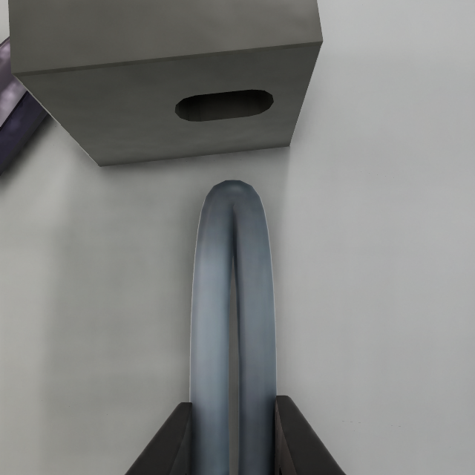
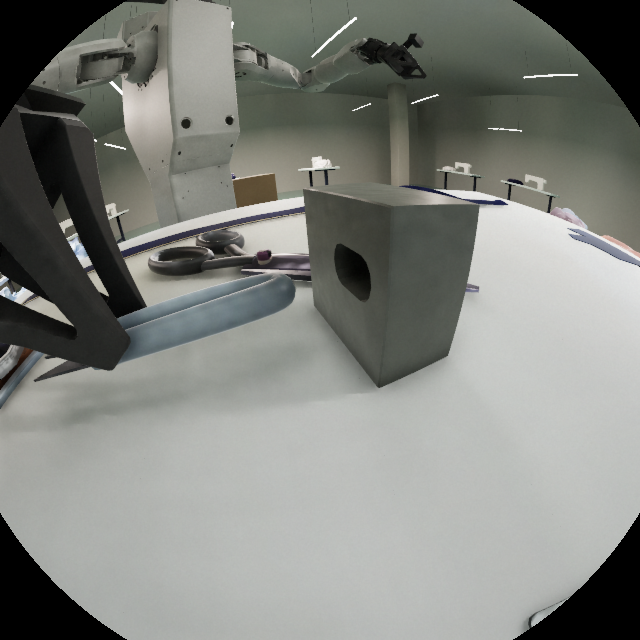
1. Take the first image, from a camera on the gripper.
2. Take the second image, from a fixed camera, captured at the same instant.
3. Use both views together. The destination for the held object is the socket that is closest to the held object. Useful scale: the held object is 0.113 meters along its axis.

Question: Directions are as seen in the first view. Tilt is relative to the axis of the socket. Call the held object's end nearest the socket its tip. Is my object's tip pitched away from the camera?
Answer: No.

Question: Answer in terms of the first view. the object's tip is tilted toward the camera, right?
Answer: yes
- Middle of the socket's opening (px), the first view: (224, 106)
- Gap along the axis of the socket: 18.5 mm
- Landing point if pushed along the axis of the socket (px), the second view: (350, 273)
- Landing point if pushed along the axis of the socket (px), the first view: (224, 107)
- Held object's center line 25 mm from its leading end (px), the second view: (214, 308)
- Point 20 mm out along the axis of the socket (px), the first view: (233, 185)
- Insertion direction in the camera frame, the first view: [-0.11, -0.98, 0.16]
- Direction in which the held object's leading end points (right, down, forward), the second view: [0.95, -0.27, 0.15]
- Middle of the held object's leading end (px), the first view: (232, 179)

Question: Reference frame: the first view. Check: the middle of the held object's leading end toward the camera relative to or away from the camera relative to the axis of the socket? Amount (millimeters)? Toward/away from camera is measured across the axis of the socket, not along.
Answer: Away, 0.6 mm

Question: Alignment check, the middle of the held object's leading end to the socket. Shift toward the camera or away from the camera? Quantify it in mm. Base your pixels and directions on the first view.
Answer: Toward, 0.6 mm
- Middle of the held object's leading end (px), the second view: (294, 286)
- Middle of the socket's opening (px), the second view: (350, 271)
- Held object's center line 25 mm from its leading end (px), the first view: (232, 284)
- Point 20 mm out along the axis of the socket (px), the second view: (289, 285)
